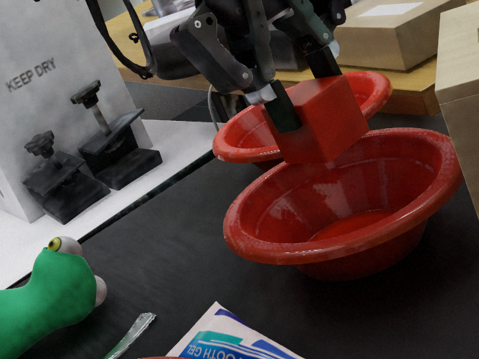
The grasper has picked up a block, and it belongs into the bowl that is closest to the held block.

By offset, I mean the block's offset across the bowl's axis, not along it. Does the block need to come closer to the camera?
Yes.
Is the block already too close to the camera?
No
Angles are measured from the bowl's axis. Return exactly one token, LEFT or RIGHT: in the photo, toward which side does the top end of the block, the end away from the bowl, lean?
LEFT
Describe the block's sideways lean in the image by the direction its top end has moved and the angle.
Left, 3°
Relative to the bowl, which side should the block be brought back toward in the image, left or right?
Left
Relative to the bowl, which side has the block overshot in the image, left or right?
Right
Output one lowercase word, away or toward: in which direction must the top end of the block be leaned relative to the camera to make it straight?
toward
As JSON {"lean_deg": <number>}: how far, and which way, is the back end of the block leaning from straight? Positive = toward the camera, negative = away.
{"lean_deg": -3}
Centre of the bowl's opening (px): (336, 185)
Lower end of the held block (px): (327, 147)
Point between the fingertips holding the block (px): (316, 115)
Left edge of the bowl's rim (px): (239, 220)
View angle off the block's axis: 71 deg
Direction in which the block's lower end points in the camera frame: [0.45, 0.86, 0.24]
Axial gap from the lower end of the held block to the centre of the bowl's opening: 22 mm
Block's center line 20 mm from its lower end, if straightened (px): (317, 123)
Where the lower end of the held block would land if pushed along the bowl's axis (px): (337, 173)
